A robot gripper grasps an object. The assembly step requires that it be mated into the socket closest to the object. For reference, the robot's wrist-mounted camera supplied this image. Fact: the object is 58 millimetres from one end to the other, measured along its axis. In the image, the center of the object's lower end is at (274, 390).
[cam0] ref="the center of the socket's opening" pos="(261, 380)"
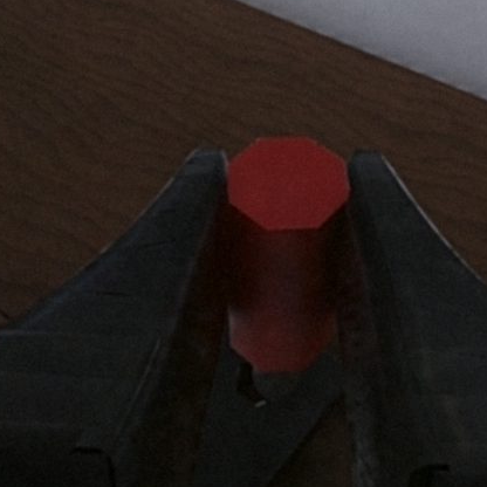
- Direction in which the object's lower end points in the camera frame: [-0.04, 0.75, 0.66]
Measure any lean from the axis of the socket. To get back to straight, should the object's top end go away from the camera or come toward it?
Away
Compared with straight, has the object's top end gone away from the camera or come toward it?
Toward
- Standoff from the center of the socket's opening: 3.7 mm
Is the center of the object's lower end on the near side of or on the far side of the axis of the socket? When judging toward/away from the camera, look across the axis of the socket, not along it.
Near side
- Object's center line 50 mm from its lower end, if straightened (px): (285, 180)
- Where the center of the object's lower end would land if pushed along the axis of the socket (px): (274, 403)
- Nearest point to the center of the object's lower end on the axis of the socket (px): (261, 367)
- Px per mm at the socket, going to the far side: 4.6
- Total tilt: 8 degrees
